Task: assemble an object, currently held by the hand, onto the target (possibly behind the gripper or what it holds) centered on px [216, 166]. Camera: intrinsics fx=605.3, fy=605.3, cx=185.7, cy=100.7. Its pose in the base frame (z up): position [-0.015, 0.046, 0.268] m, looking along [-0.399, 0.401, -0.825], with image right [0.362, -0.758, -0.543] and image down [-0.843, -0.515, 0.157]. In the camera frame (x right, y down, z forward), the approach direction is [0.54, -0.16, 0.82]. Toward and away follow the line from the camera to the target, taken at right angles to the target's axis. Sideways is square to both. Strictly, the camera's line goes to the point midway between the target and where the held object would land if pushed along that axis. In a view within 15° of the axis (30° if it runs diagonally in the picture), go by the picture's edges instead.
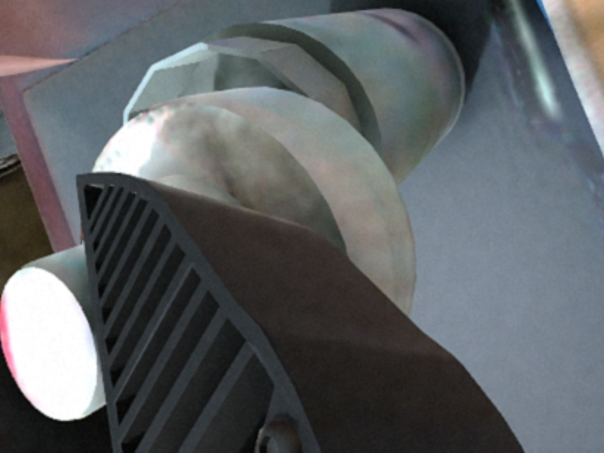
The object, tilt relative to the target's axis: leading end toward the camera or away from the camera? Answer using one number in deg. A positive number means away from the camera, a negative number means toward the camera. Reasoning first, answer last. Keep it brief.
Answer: If it were straight, the object would be seen about 34° from end-on
It's seen about 35° from end-on
Its tail end leans 35 - 34 = 1° away from the camera, so its leading end points toward the camera
=> -1
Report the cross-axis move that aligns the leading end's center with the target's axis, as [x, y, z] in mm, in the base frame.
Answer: [3.5, 17.9, 0.0]
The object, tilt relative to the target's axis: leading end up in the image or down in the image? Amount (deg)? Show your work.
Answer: Leading end at (261, 238)
50 mm back along its center line: (73, 329)
If it were straight, that would be at (98, 366)
The difference has a component of 44.2 px up in the image
At about 7.59 px/mm, that's 44.2 / 7.59 = 5.8 mm
Its tail end leans asin(5.8 / 50) = 7° that way, so its leading end points down in the image
=> Down, 7 degrees
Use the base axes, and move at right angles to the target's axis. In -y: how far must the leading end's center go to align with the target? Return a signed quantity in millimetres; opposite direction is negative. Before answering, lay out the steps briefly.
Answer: Move down in the image ≈ -17.6 mm, along [-0.44, -0.90, 0.00]
Move away from the camera ≈ 4.9 mm, along [-0.90, 0.44, 0.00]
y: -17.6 × -0.9 + 4.9 × 0.44 = 18.0 mm
=> -18.0
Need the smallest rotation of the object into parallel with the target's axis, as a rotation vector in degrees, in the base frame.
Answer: [7, -2, 0]
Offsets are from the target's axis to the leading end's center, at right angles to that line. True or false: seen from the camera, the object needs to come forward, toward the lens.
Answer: False
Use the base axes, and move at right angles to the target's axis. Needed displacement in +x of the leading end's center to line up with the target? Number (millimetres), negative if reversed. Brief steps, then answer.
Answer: Move down in the image ≈ -17.6 mm, along [-0.44, -0.90, 0.00]
Move away from the camera ≈ 4.9 mm, along [-0.90, 0.44, 0.00]
x: -17.6 × -0.44 + 4.9 × -0.9 = 3.3 mm
=> 3.3
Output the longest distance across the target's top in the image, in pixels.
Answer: 248 px
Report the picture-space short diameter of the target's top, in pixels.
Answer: 205 px
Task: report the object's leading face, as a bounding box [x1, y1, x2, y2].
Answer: [149, 87, 415, 392]
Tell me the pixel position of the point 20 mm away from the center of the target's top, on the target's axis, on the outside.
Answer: (164, 192)
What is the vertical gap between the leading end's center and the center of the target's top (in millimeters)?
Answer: 6.8 mm
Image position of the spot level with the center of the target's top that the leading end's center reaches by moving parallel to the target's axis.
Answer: (275, 227)
